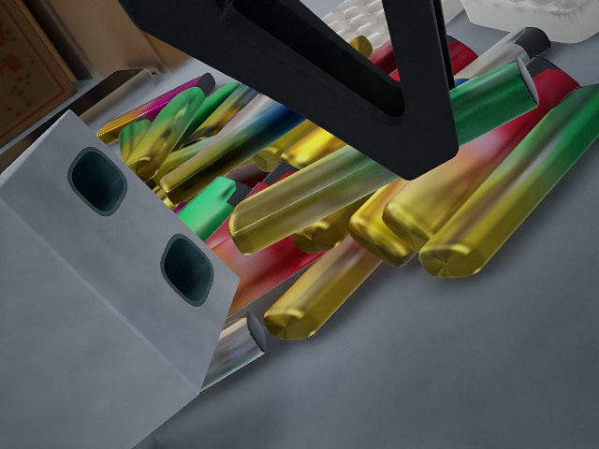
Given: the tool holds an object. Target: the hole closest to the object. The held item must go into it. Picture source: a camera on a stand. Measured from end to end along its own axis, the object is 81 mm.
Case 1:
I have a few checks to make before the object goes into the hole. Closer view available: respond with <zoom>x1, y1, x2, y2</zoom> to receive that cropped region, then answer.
<zoom>130, 80, 420, 370</zoom>
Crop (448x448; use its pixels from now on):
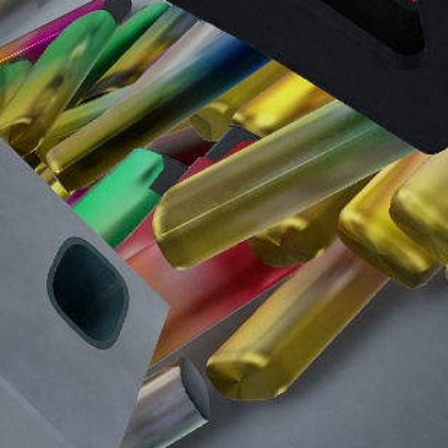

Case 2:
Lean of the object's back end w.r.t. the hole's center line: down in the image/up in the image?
Down

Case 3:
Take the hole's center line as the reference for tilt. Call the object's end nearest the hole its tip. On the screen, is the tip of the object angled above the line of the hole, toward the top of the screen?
Yes

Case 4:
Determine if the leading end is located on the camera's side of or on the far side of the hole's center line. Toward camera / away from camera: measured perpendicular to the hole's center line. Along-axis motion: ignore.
Far side

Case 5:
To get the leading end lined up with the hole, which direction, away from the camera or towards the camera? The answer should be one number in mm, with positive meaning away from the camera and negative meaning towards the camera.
-6.1

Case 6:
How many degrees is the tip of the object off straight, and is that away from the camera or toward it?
4°, toward the camera

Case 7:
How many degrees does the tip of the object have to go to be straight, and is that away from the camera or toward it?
4°, away from the camera

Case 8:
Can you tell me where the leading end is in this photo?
(168, 233)

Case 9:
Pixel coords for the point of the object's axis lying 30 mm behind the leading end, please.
(327, 149)

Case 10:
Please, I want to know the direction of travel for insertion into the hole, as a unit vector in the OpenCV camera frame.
[-0.72, 0.60, 0.34]

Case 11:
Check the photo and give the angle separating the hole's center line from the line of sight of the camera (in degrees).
65 degrees

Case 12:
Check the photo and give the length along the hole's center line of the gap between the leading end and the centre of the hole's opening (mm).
14.7 mm

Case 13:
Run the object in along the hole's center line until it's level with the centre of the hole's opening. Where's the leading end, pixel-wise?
(105, 286)

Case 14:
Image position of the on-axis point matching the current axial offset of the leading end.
(153, 237)

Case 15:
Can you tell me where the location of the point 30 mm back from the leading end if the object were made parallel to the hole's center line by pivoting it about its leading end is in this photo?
(303, 119)
